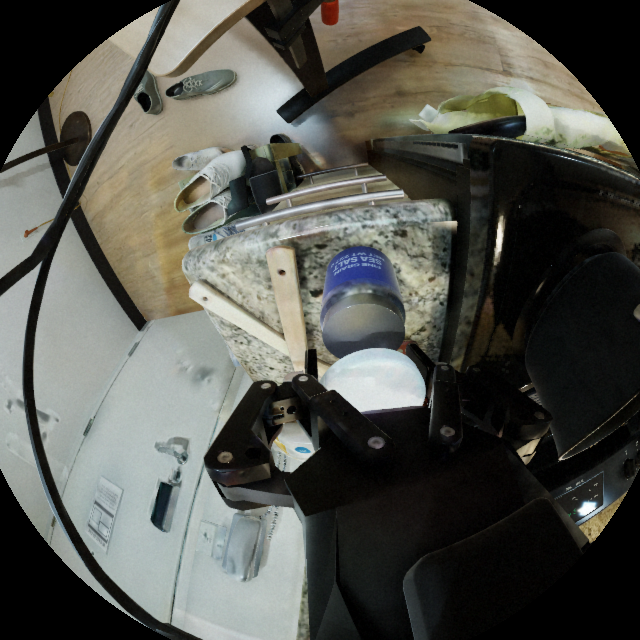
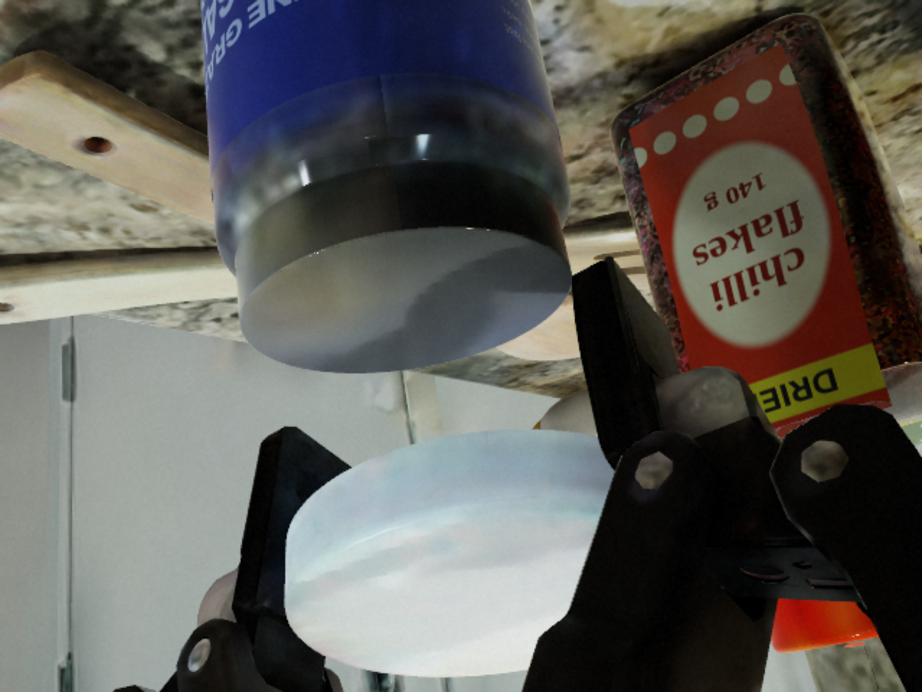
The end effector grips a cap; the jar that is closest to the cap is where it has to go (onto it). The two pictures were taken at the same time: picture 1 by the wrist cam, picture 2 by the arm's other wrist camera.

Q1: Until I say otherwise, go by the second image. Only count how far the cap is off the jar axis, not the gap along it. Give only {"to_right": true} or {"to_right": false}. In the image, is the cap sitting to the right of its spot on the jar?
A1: {"to_right": true}
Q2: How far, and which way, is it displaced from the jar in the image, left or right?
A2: 7.0 mm right
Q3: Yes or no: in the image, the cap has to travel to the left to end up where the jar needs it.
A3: Yes
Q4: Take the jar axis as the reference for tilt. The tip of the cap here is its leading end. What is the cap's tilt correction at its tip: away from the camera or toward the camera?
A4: The tip needs 19° toward the camera.
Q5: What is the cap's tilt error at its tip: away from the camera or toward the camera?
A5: The tip is off by 19° away from the camera.
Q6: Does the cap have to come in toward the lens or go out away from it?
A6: in
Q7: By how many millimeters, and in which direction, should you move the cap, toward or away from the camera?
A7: 6.2 mm toward the camera
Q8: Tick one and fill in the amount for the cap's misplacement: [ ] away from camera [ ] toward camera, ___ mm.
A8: Away from camera, 6.2 mm
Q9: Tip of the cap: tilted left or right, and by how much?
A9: Right by 3°
